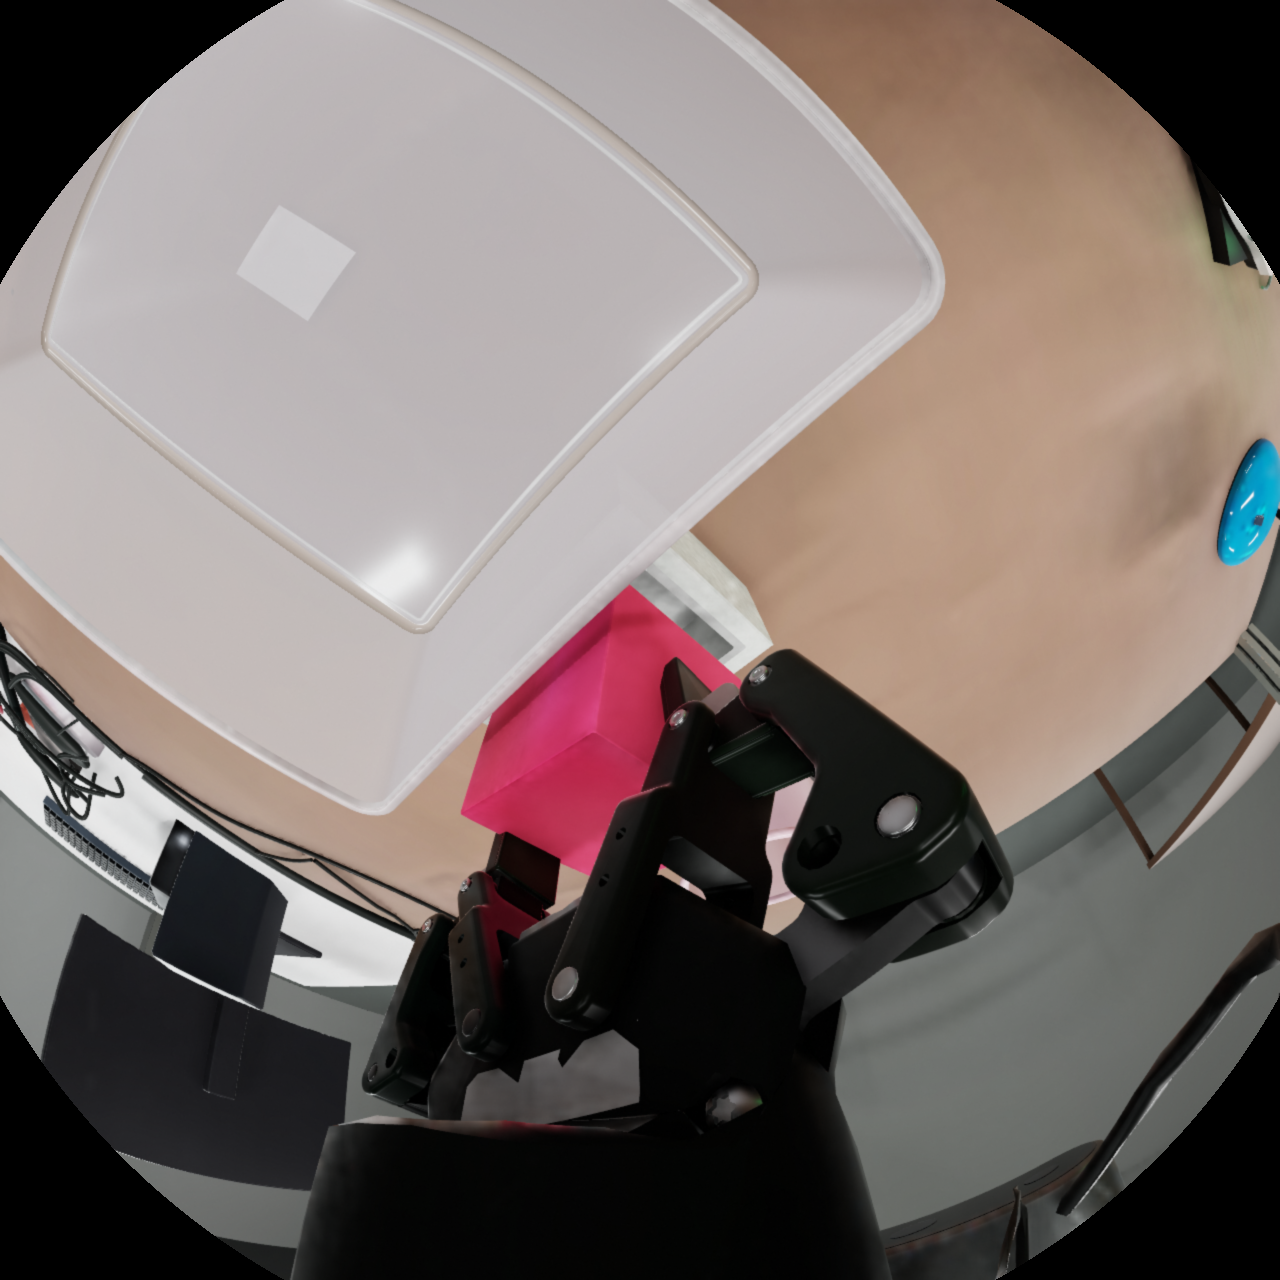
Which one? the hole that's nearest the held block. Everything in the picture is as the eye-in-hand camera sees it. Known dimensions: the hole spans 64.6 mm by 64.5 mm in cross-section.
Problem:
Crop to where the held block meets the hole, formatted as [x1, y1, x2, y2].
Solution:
[350, 420, 860, 930]
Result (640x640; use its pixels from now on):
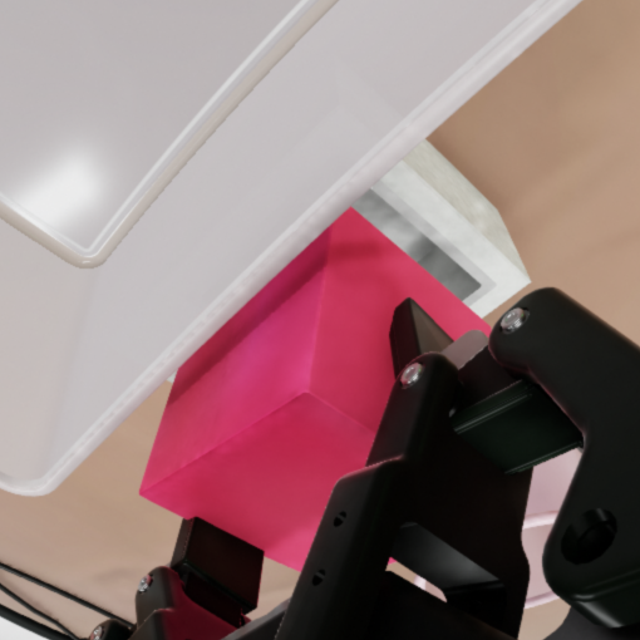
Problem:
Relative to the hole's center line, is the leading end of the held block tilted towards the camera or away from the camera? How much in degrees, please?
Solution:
2° towards
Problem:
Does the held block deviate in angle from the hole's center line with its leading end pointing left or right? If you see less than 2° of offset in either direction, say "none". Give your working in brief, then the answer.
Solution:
Leading end at [341, 321]
50 mm back along its center line: [324, 469]
If it were straight, that would be at [354, 464]
The difference has a component of 30.3 px left
At about 4.3 px/mm, that's 30.3 / 4.3 = 7.0 mm
Its back end leans asin(7.0 / 50) = 8° that way, so its leading end points right
So: Right
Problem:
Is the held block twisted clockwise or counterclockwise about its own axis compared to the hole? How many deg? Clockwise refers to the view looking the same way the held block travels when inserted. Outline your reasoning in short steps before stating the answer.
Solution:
Across its leading end, its midline runs from [258, 259] to [413, 374]
Matched to the hole, that would run from [259, 258] to [412, 374]
So it's rolled about 1° counterclockwise
So: 1° counterclockwise
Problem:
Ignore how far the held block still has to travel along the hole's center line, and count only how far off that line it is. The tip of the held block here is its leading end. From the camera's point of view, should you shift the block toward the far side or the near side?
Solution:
The far side
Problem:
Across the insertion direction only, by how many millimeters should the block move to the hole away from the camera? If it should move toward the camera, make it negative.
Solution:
+5.6 mm
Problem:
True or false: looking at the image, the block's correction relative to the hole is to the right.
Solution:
True
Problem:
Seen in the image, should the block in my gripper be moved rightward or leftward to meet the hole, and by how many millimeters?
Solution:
Rightward, 1.2 mm
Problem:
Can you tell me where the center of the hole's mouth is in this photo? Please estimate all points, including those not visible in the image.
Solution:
[342, 291]
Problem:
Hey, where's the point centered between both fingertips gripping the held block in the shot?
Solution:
[322, 408]
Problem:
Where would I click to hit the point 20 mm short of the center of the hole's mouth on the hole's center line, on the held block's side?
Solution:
[346, 335]
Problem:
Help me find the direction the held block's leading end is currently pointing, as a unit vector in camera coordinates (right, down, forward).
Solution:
[0.05, -0.64, 0.76]
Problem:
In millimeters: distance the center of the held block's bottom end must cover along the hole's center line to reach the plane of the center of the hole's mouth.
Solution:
20.0 mm
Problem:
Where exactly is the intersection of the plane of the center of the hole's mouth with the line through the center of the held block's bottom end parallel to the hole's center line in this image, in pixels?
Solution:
[337, 278]
